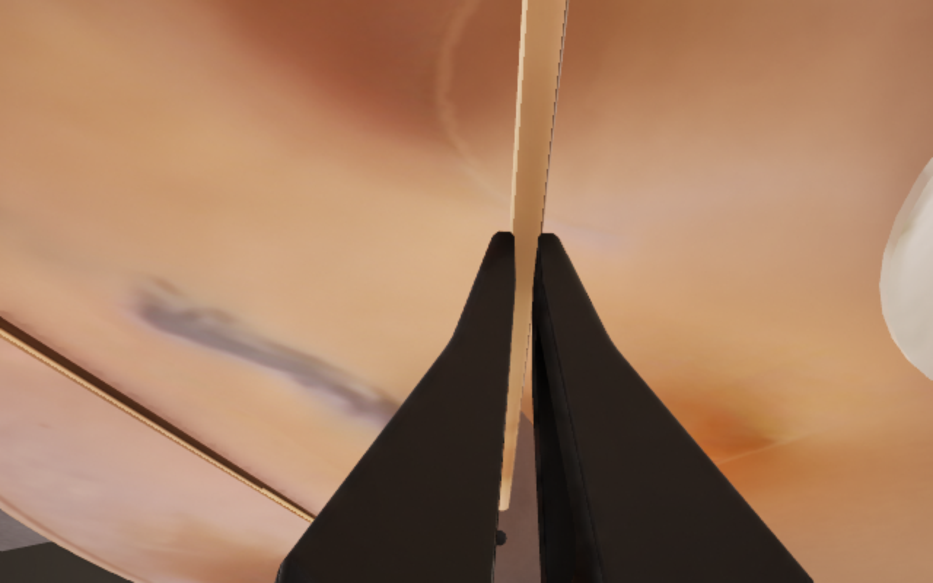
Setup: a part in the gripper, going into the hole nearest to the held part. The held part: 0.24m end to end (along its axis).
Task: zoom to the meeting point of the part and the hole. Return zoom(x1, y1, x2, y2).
zoom(440, 420, 590, 570)
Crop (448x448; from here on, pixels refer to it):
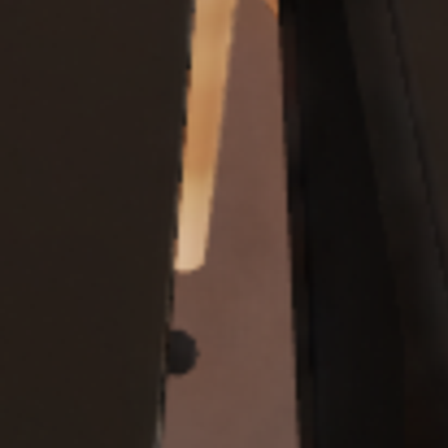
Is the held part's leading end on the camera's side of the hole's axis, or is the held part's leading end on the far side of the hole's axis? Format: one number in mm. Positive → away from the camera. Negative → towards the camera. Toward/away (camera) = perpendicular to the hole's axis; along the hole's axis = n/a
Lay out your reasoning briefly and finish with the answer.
Leading end at (186, 251), hole at (173, 352)
Gap along the axis ≈ 25.0 mm
Pushed straight in, it lands at (174, 349)
Its miss has a component of 3.3 px away from the camera
Scale that way ≈ 9.27 px/mm
Offset = 3.3 / 9.27 = 0.4 mm
Final answer: 0.4
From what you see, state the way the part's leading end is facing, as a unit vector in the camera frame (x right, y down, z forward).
[0.01, 0.56, 0.83]
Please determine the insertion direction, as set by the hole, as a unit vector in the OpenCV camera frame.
[-0.01, 0.61, 0.79]
